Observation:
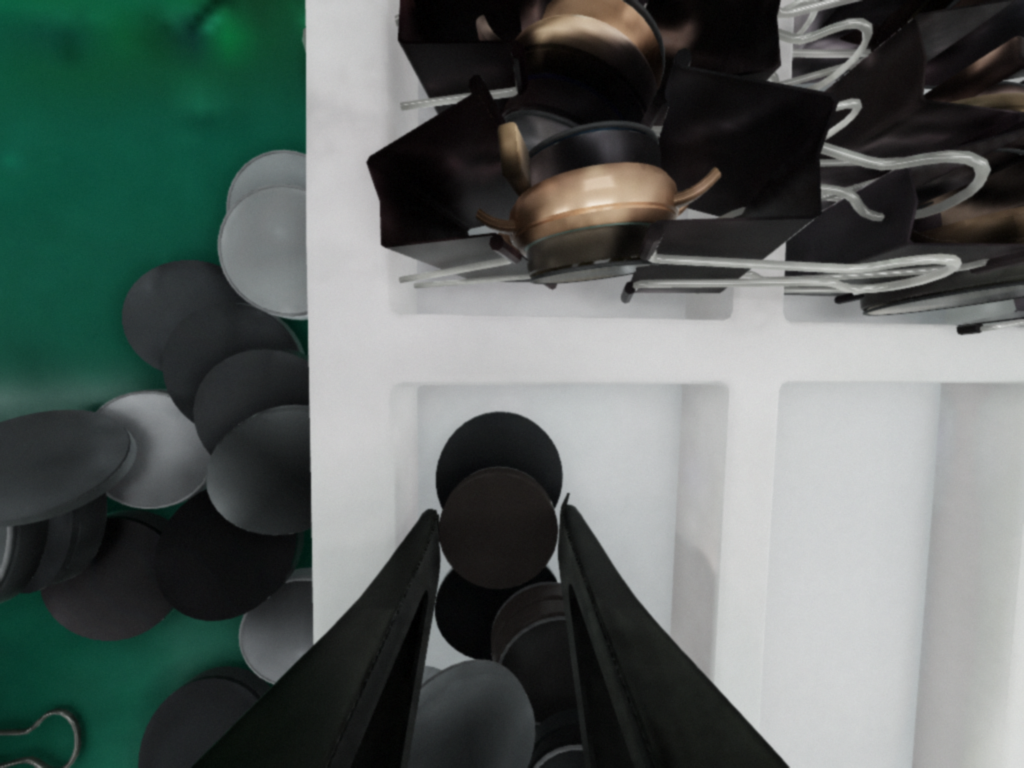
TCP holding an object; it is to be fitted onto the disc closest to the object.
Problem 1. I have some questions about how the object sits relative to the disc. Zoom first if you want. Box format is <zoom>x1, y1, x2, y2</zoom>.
<zoom>360, 330, 670, 640</zoom>
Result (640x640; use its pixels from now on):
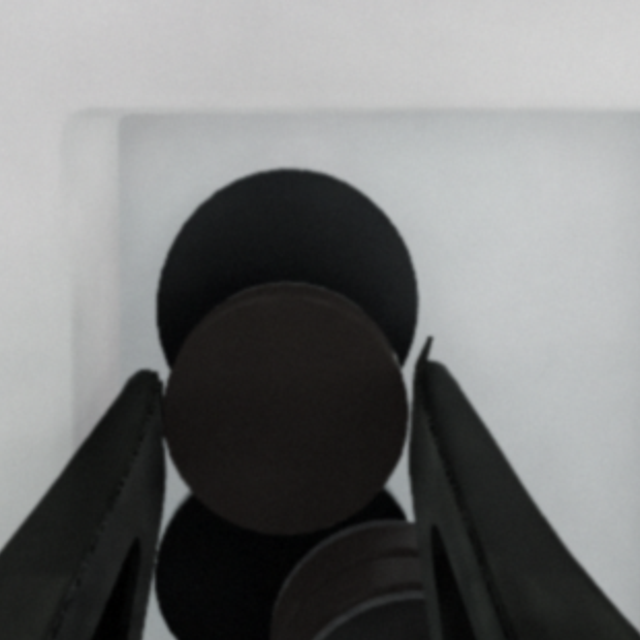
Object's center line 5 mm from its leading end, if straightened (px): [289, 409]
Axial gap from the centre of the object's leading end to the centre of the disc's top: 2.3 mm
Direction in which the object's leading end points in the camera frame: [-0.01, -0.05, 1.00]
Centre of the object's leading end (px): [287, 393]
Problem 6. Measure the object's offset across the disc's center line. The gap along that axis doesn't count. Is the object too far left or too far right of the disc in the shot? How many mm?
Left, 2.5 mm
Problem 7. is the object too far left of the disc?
yes
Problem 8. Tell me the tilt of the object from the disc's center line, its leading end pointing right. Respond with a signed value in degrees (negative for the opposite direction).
5
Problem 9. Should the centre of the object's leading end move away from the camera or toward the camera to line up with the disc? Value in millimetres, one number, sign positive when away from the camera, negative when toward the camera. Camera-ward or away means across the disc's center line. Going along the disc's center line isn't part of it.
-12.1
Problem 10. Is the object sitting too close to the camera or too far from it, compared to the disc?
Too far
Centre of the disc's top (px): [291, 306]
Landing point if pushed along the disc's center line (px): [286, 386]
